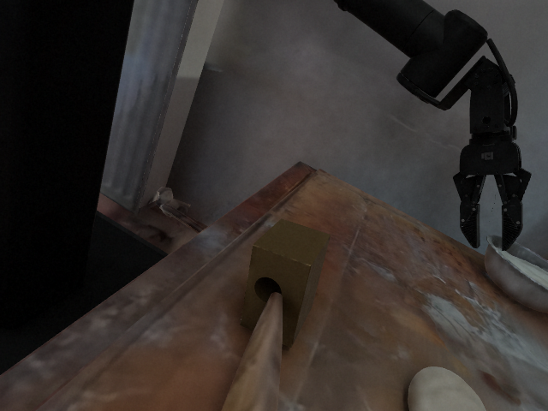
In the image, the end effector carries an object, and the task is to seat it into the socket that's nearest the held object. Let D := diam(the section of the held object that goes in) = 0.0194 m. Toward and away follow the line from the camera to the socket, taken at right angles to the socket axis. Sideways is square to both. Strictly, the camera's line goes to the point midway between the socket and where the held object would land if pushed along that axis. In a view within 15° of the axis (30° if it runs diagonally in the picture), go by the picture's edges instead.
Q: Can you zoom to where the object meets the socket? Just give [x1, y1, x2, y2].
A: [190, 250, 340, 400]
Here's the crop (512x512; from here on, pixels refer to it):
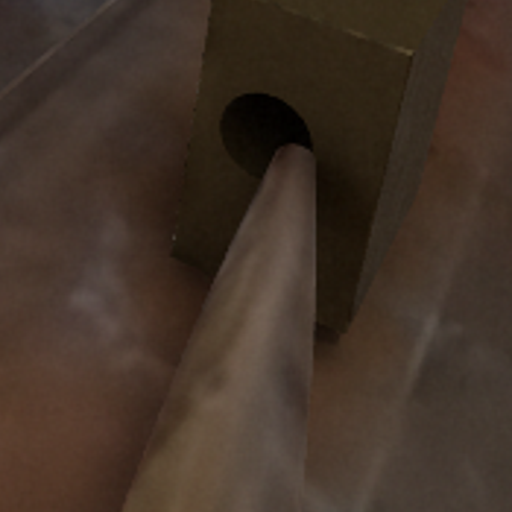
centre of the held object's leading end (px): (296, 152)
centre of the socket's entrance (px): (265, 138)
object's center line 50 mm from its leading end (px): (246, 369)
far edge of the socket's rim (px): (242, 169)
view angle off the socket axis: 40°
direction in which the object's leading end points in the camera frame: [0.18, -0.50, 0.85]
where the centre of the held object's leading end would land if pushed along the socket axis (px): (297, 151)

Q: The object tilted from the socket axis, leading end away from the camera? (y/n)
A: no

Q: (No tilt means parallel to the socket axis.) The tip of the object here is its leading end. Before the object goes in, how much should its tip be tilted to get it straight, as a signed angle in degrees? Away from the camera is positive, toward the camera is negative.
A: +4°

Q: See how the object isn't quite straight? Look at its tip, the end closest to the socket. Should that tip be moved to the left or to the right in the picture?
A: Right

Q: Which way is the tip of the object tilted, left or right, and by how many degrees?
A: Left, 16 degrees

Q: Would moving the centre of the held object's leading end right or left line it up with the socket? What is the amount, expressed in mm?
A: left, 6.8 mm

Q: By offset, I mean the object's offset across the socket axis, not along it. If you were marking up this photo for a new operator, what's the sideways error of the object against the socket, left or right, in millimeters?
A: Right, 6.8 mm
